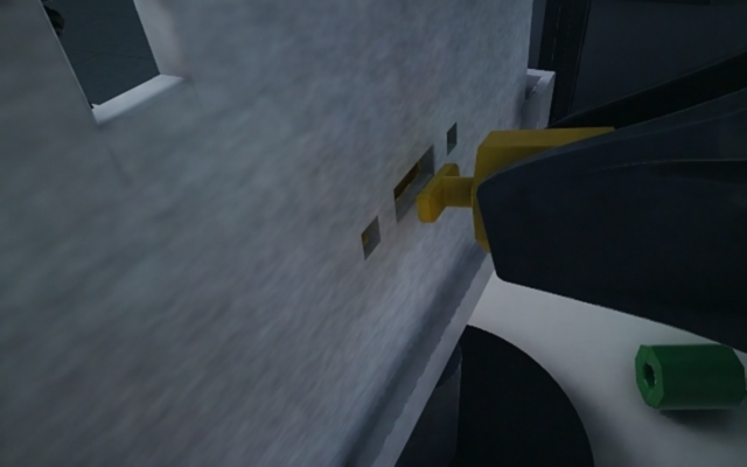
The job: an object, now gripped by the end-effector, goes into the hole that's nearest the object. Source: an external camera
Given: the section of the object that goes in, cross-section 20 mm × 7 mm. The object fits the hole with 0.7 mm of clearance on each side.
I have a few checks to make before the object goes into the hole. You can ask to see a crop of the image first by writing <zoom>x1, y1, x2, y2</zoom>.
<zoom>340, 90, 500, 250</zoom>
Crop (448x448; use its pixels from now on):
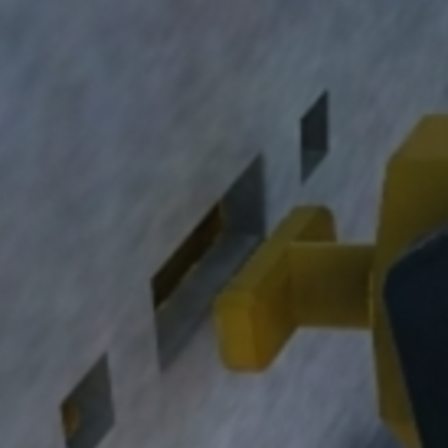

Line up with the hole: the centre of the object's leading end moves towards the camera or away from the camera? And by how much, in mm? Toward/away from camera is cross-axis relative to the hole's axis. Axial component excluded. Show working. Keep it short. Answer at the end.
Leading end at (254, 284), hole at (215, 258)
Gap along the axis ≈ 4.9 mm
Pushed straight in, it lands at (201, 273)
Its miss has a component of 10.4 px towards the camera
Scale that way ≈ 4.44 px/mm
Offset = 10.4 / 4.44 = 2.3 mm
Answer: away, 2.3 mm

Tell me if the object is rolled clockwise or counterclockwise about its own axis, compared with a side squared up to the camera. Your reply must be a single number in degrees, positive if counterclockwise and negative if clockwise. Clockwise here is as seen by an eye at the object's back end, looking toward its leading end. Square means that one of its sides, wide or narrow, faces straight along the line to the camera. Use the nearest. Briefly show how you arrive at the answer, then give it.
Across its leading end, its midline runs from (249, 245) to (259, 322)
Square to the camera, that would run from (256, 242) to (253, 326)
So it's rolled about 25° counterclockwise
Answer: 25

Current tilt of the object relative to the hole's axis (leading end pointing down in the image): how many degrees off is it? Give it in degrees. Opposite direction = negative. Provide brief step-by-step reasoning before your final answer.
Leading end at (254, 284)
10 mm back along its center line: (371, 286)
If it were straight, that would be at (369, 307)
The difference has a component of 20.8 px up in the image
At about 12.47 px/mm, that's 20.8 / 12.47 = 1.7 mm
Its back end leans asin(1.7 / 10) = 10° that way, so its leading end points down in the image
Answer: 10

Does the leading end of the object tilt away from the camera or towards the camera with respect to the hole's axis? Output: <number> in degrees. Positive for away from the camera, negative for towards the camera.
0

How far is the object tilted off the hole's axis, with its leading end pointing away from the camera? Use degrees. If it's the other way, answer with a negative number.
0

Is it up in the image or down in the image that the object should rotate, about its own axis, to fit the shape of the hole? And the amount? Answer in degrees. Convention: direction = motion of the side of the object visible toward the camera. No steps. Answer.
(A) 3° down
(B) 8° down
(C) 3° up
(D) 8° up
B

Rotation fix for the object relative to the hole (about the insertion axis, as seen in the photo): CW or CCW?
CCW
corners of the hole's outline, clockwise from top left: (263, 155), (266, 239), (163, 370), (155, 281)
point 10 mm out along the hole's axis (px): (324, 280)
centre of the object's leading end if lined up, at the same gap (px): (267, 269)
